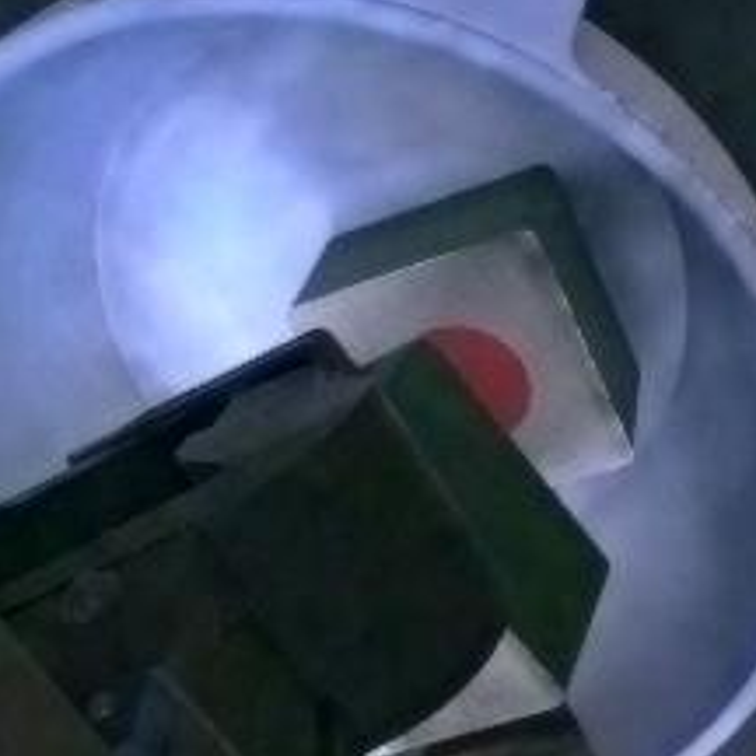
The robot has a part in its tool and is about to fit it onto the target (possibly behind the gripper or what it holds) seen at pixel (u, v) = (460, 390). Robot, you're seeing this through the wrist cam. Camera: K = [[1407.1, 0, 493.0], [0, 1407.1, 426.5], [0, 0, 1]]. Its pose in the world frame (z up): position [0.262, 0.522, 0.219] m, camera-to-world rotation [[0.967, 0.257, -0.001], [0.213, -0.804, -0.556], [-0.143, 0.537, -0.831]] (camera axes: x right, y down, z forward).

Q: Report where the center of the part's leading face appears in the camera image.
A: (414, 500)

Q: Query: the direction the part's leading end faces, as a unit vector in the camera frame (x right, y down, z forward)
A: [0.30, -0.60, 0.75]

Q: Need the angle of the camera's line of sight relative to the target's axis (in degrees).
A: 33 deg

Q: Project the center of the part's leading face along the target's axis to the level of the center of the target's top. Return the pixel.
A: (443, 412)

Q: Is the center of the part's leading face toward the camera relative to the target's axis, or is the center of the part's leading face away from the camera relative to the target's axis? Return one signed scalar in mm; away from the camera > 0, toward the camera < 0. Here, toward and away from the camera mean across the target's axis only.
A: 4.1

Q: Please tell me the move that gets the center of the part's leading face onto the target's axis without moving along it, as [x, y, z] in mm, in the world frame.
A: [1.5, 4.0, 0.0]

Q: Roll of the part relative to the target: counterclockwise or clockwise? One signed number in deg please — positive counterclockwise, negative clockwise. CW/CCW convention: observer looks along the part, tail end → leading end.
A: 13

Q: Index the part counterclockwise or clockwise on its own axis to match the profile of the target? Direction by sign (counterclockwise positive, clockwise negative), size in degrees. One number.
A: -13

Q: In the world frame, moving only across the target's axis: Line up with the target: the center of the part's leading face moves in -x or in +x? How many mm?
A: +x, 1.5 mm

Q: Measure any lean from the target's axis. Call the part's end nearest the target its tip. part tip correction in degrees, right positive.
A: -7

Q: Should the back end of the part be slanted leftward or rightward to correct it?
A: It should be slanted rightward.

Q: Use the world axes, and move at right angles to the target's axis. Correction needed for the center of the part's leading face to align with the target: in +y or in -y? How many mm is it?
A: +y, 4.0 mm

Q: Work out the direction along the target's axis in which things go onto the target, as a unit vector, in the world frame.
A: [0.00, 0.00, -1.00]

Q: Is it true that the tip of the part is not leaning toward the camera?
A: No

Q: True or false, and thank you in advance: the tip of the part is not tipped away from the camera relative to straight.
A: True

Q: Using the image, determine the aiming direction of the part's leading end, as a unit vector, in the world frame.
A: [0.14, 0.13, -0.98]
